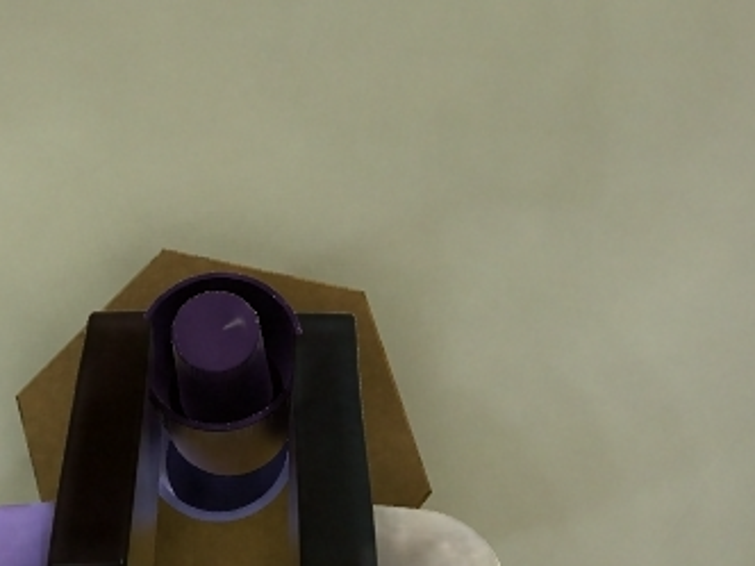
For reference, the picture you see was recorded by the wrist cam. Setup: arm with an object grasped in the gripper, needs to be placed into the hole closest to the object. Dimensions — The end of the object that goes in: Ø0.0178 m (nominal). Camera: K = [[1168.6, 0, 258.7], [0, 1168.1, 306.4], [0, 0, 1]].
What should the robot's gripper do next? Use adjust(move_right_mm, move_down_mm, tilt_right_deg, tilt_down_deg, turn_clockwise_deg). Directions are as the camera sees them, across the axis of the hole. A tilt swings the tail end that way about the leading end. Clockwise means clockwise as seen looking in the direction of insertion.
adjust(-2.6, 0.9, -1, 8, 0)
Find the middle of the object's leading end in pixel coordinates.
(230, 415)
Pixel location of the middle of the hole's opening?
(219, 442)
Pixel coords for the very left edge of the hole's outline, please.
(150, 442)
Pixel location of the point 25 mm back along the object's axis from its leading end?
(217, 341)
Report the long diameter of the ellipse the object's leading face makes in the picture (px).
126 px
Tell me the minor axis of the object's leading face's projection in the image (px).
118 px
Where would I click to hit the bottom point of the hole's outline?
(218, 512)
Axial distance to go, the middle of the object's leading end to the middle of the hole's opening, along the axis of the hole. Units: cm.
Unclear when looking along the axis: about 0.60 to 2.40 cm. A side view would help.
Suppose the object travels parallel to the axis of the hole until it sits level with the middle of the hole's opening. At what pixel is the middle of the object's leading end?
(238, 435)
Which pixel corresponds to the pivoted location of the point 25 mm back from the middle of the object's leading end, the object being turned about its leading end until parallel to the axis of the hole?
(212, 372)
